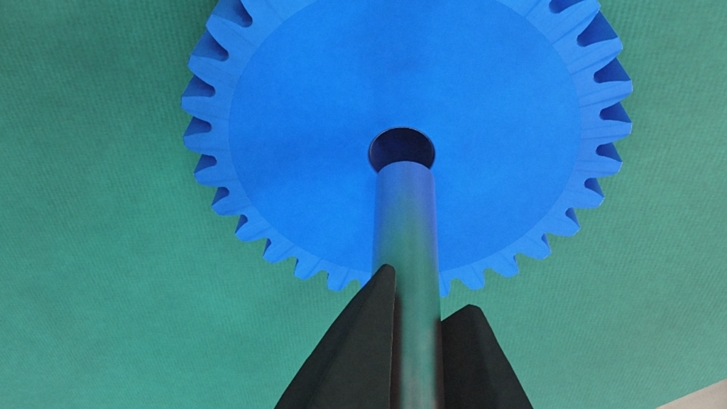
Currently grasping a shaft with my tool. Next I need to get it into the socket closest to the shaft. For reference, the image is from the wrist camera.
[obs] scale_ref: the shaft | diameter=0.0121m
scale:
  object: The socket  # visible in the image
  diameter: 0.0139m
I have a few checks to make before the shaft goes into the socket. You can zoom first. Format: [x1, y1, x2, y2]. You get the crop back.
[200, 30, 560, 390]
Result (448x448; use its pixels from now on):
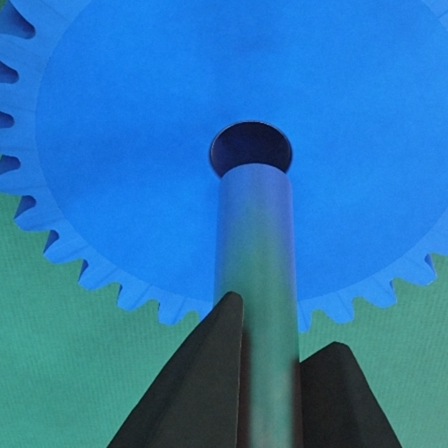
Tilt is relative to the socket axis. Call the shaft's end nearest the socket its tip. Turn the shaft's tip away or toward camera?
away
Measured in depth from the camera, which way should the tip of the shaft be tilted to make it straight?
Away from the camera
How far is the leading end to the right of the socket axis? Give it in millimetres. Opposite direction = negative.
1
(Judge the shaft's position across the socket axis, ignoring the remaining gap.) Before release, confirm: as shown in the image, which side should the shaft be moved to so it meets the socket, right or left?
Left
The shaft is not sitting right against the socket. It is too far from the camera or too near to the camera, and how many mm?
Too near to the camera, by 2 mm.
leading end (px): (254, 187)
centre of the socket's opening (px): (250, 156)
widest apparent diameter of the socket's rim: 78 px
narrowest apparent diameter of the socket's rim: 64 px
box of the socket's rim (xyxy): [211, 123, 289, 187]
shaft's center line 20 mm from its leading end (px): (254, 287)
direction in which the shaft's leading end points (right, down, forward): [0.05, -0.76, 0.65]
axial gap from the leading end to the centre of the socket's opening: 11 mm
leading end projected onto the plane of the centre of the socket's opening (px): (254, 148)
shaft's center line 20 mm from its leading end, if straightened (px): (256, 272)
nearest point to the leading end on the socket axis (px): (251, 196)
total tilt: 9 degrees
